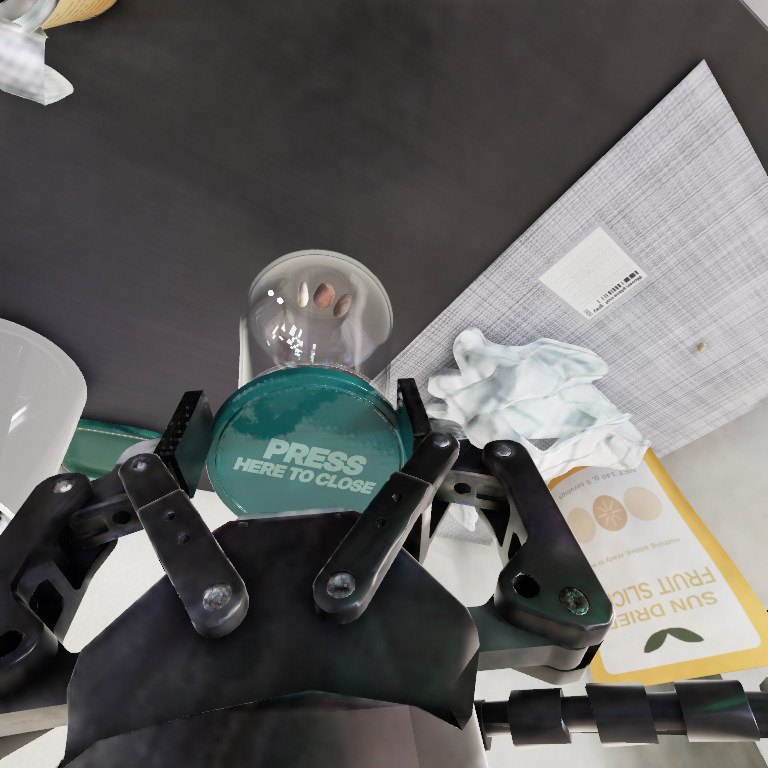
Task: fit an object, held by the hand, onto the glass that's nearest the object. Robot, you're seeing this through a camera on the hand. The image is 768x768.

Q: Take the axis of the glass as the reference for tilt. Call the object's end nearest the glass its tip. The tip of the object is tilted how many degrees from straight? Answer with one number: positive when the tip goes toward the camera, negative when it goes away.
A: -19°
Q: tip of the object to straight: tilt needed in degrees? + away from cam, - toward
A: -19°
